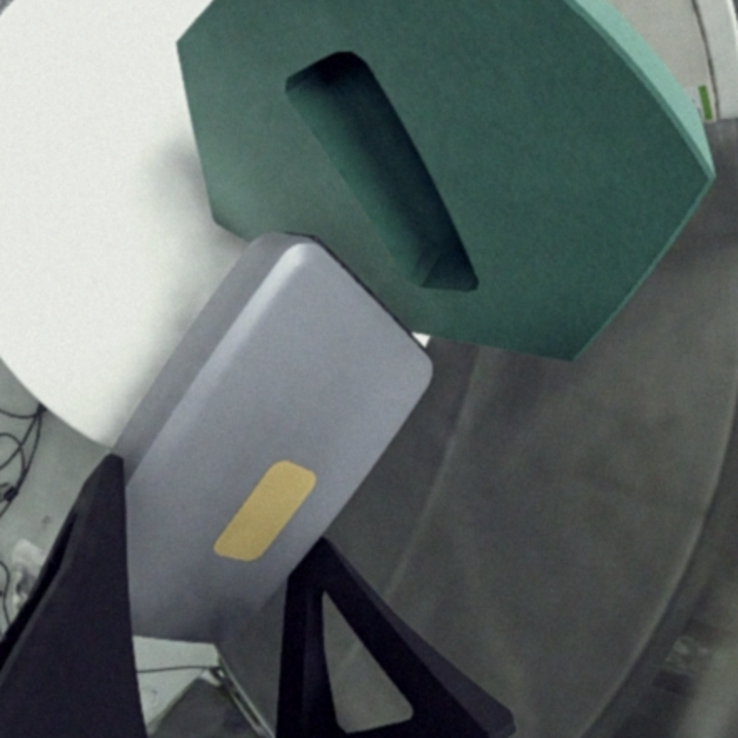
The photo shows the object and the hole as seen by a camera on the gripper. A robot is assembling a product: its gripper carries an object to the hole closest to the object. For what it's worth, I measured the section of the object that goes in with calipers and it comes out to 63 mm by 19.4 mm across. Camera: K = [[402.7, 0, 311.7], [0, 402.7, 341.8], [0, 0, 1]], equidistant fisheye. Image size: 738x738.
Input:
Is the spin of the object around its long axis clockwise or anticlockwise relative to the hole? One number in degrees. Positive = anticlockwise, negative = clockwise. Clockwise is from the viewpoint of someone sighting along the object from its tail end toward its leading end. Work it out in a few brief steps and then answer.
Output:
Across its leading end, its midline runs from [298, 230] to [416, 348]
Matched to the hole, that would run from [299, 230] to [415, 347]
So it's rolled about 1° anticlockwise
So: 1

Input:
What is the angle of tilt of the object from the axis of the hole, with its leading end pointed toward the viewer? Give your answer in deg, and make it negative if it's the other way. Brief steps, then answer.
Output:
If it were straight, the object would be seen about 63° from end-on
It's seen about 77° from end-on
Its tail end leans 77 - 63 = 14° away from the viewer, so its leading end points toward the viewer
So: 14

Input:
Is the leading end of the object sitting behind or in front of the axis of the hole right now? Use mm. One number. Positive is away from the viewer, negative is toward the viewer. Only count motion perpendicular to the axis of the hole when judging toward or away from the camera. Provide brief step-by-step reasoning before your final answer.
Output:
Leading end at [367, 297], hole at [391, 189]
Gap along the axis ≈ 16.4 mm
Pushed straight in, it lands at [396, 254]
Its miss has a component of 49.3 px away from the viewer
Scale that way ≈ 2.38 px/mm
Offset = 49.3 / 2.38 = 20.7 mm
So: 20.7
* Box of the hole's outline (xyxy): [276, 42, 483, 293]
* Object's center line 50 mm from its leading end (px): [255, 457]
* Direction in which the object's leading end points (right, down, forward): [0.57, -0.82, 0.07]
